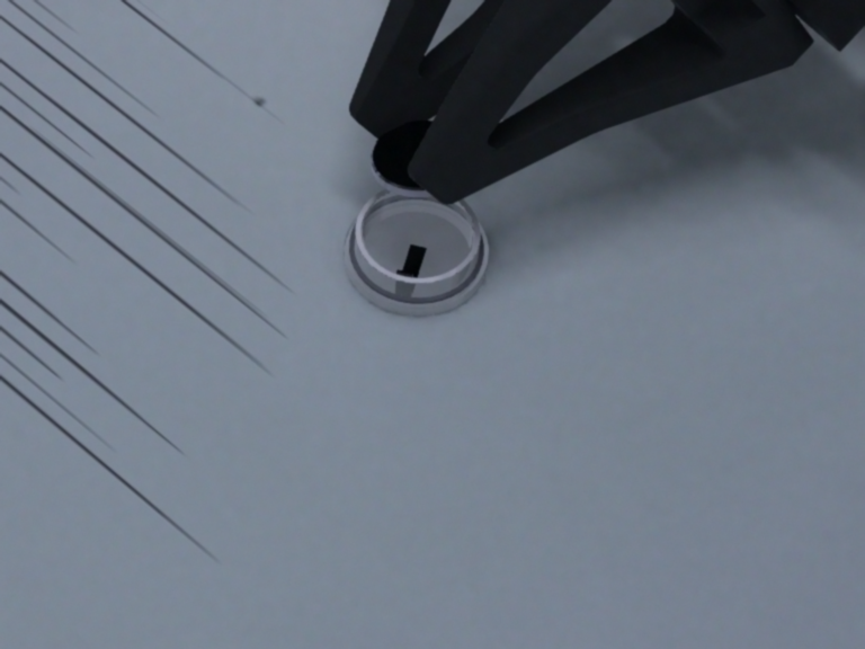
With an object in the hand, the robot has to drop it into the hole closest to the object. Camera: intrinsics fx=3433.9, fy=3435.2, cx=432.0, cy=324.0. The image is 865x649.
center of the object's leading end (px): (421,165)
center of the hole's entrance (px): (417,232)
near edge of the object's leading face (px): (418,200)
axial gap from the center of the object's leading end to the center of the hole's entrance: 22 mm
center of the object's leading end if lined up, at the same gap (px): (422,166)
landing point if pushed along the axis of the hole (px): (416,231)

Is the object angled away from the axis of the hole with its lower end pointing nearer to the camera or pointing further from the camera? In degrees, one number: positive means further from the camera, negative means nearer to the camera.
-7.8

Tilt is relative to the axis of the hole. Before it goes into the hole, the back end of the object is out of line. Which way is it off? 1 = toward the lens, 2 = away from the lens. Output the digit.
2

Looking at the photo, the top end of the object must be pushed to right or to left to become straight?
right

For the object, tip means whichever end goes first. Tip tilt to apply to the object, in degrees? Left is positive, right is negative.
+6.4°
